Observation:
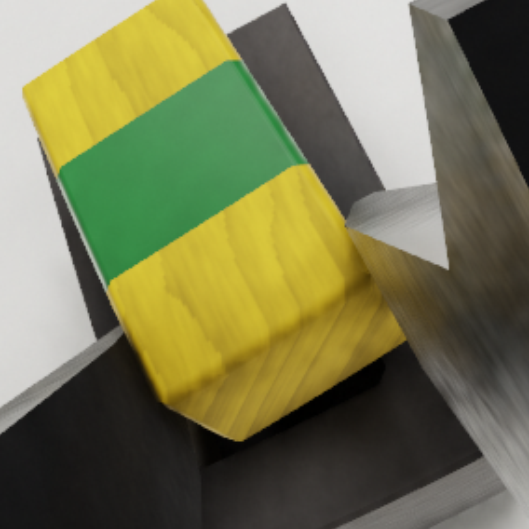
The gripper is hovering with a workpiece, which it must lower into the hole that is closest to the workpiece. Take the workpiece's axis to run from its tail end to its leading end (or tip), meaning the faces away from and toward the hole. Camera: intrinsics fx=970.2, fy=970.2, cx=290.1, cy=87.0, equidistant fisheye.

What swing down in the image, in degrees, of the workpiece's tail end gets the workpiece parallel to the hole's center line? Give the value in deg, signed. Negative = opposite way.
0

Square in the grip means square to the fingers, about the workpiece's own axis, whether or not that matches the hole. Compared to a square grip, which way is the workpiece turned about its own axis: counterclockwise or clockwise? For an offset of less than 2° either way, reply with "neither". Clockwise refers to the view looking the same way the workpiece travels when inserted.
counterclockwise

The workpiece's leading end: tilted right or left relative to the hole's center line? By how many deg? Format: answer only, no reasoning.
left, 1°

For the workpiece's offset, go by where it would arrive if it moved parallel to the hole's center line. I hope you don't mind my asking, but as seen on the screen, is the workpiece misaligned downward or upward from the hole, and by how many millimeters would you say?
Upward, 1.9 mm

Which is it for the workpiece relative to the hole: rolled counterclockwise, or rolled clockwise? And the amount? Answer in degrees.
counterclockwise, 6°

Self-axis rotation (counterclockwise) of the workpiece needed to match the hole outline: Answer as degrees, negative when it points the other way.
-6

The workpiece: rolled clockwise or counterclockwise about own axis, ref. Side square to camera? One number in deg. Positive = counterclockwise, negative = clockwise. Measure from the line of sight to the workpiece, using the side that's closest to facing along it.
-12
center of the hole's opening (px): (222, 262)
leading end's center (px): (239, 242)
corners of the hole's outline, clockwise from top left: (88, 164), (249, 78), (391, 378), (193, 472)
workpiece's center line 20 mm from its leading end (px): (177, 174)
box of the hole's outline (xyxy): [88, 78, 391, 472]
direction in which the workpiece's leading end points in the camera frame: [0.29, 0.50, 0.82]
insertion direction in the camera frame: [0.30, 0.49, 0.82]
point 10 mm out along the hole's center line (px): (191, 232)
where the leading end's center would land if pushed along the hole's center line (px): (242, 245)
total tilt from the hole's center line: 1°
